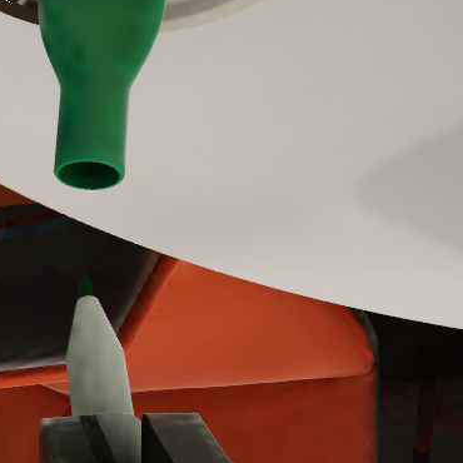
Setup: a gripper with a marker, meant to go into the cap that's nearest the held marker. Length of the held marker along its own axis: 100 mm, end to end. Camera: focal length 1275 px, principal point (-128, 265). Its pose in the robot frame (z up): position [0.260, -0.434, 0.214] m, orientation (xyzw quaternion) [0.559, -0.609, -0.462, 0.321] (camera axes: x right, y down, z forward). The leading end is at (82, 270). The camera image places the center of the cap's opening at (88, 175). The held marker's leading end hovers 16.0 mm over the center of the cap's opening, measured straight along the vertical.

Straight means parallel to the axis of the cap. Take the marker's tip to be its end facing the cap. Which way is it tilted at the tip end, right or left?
left
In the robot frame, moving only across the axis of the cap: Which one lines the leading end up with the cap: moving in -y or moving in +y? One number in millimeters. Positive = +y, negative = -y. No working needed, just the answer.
+0.1
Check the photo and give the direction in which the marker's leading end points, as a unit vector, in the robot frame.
[-0.10, 0.18, -0.98]
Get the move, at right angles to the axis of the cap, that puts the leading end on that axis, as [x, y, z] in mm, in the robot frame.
[-0.5, 0.1, 0.0]
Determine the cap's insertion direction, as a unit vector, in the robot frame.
[0.00, 0.00, -1.00]
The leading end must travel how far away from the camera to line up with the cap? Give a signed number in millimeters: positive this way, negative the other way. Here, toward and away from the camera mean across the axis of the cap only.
+0.5
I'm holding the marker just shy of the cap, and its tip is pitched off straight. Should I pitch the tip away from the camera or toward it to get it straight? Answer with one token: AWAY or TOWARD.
TOWARD
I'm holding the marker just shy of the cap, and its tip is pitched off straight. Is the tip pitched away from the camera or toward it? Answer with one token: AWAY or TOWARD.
AWAY
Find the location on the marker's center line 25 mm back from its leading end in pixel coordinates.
(104, 427)
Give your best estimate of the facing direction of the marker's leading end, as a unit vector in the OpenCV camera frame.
[-0.04, -0.87, 0.49]
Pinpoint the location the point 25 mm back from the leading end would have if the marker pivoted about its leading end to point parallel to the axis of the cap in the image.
(71, 433)
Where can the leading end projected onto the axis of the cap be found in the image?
(82, 271)
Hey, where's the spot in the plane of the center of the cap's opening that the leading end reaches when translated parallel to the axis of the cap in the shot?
(89, 174)
